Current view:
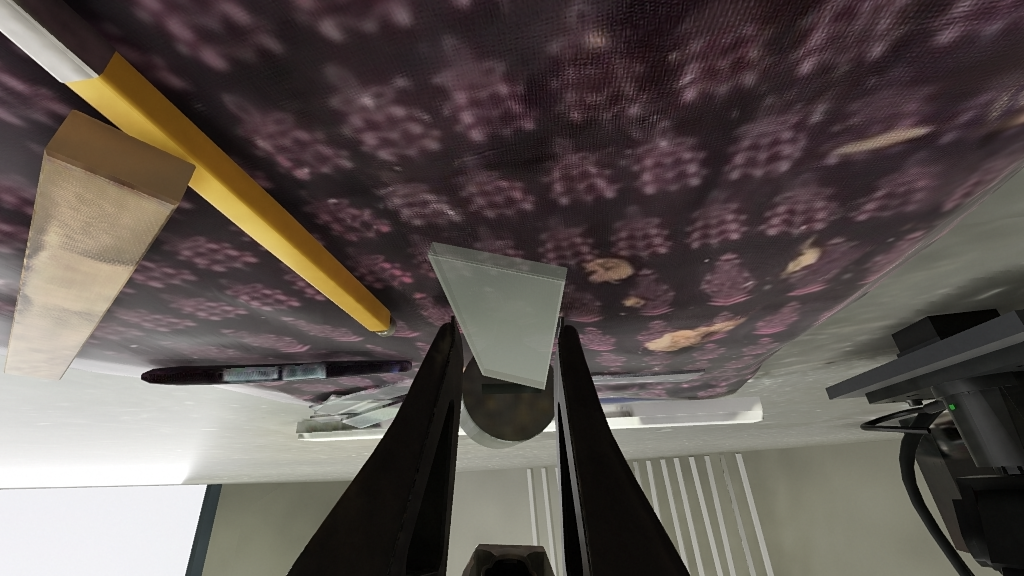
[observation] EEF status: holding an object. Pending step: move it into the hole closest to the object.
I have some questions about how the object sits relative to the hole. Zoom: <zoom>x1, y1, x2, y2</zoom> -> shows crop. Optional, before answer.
<zoom>350, 220, 660, 530</zoom>
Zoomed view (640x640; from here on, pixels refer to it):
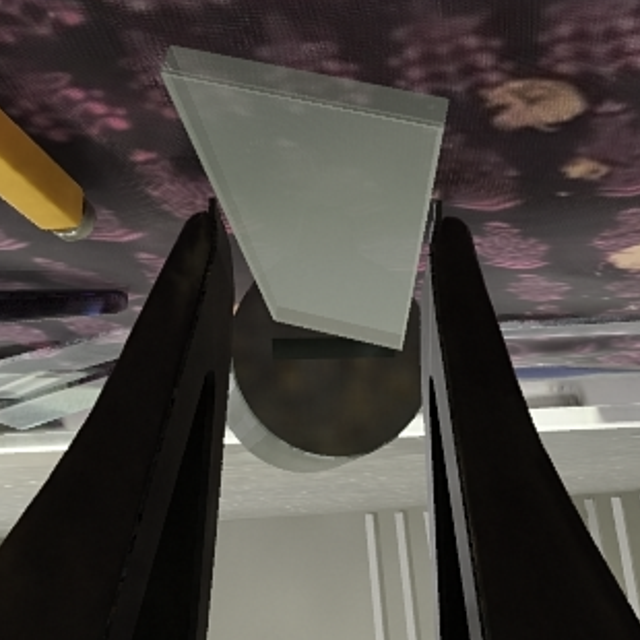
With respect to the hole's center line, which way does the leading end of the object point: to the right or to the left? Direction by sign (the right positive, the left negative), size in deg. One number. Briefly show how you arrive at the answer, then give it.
Leading end at (338, 327)
50 mm back along its center line: (328, 256)
If it were straight, that would be at (413, 248)
The difference has a component of 82.3 px to the left
At about 6.42 px/mm, that's 82.3 / 6.42 = 12.8 mm
Its tail end leans asin(12.8 / 50) = 15° that way, so its leading end points to the right
Answer: 15
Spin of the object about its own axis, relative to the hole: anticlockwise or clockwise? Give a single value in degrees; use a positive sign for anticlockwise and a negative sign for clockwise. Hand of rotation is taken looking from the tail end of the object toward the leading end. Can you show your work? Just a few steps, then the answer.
Across its leading end, its midline runs from (275, 313) to (403, 342)
Matched to the hole, that would run from (273, 332) to (404, 323)
So it's rolled about 17° clockwise
Answer: -17
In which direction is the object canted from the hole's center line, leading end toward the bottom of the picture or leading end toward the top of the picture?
Up
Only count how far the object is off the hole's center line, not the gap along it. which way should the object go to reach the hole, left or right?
right
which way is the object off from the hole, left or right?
left
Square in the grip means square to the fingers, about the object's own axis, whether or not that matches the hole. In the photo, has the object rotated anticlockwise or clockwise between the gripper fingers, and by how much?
It has rotated 13° clockwise between the fingers.
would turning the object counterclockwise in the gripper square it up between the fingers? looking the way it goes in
yes
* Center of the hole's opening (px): (334, 347)
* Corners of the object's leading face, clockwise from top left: (277, 306), (404, 335), (401, 350), (274, 320)
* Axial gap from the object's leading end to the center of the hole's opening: 19.6 mm
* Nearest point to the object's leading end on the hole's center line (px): (355, 326)
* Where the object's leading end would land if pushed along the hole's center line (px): (319, 349)
